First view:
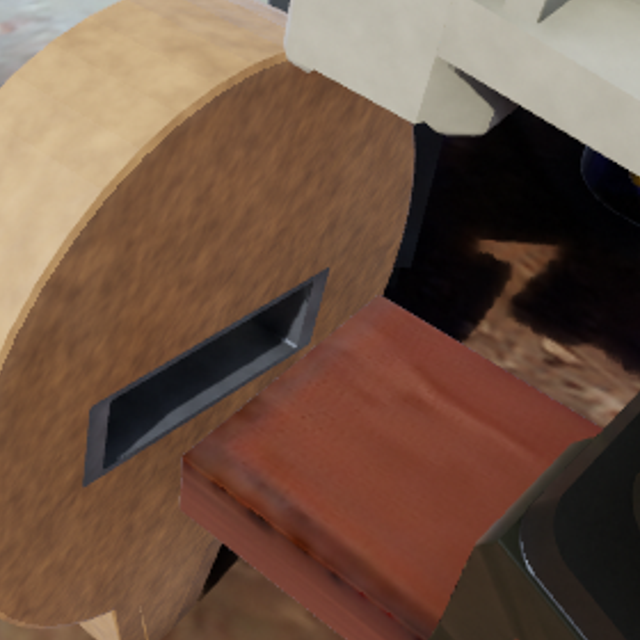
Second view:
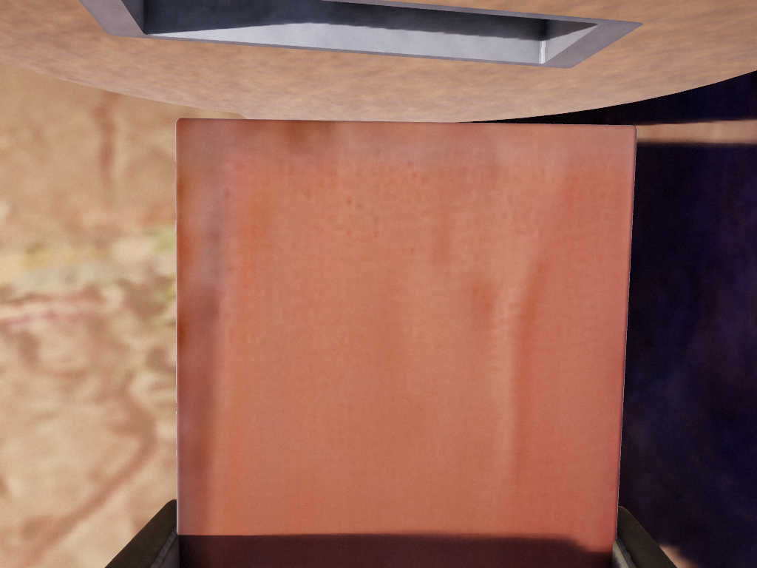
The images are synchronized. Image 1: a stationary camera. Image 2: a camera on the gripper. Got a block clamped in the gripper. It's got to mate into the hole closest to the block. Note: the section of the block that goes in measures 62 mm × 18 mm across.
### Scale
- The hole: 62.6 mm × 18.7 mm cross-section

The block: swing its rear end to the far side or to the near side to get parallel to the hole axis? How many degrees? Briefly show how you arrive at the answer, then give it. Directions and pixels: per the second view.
If it were straight, the block would be seen about 80° from end-on
It's seen about 80° from end-on
Its rear end leans 80 - 80 = 0°
So: 0 degrees
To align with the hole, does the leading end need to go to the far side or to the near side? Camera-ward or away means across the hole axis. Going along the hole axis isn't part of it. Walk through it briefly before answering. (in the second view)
The second view: leading end at (403, 131), hole at (361, 29)
The first view: leading end at (280, 398), hole at (212, 371)
Let g be the gap along the axis, d the offset away from the second view's camera, and s the offset to the right in the second view
s ≈ 6.5 mm
In the second view it looks 13.7 mm out along the axis: 0.95 g + 0.32 d - 0.01 s = 13.7
In the first view it looks -3.4 mm across the axis (down is positive): 0.59 d - 0.8 s = -3.4
Solving: g = 13.5 mm, d = 3.1 mm
So: near side
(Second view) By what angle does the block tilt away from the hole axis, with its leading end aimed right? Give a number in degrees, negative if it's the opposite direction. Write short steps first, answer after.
Leading end at (403, 131)
50 mm back along its center line: (396, 462)
If it were straight, that would be at (394, 463)
The difference has a component of 1.4 px right
At about 6.53 px/mm, that's 1.4 / 6.53 = 0.2 mm
Its rear end leans asin(0.2 / 50) = 0° that way
So: 0
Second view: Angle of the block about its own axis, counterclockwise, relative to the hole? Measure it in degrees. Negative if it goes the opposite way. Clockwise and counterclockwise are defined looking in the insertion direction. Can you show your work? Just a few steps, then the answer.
Across its leading end, its midline runs from (195, 128) to (614, 135)
Matched to the hole, that would run from (186, 121) to (599, 141)
So it's rolled about 10° counterclockwise
So: 10
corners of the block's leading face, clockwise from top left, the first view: (179, 455), (379, 292), (366, 350), (178, 510)
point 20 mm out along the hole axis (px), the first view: (285, 422)
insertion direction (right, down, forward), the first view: [-0.70, -0.56, 0.45]
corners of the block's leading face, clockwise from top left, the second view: (173, 116), (639, 124), (594, 144), (212, 138)
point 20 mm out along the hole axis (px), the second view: (358, 172)
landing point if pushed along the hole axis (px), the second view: (406, 37)
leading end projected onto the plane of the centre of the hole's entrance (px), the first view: (232, 365)
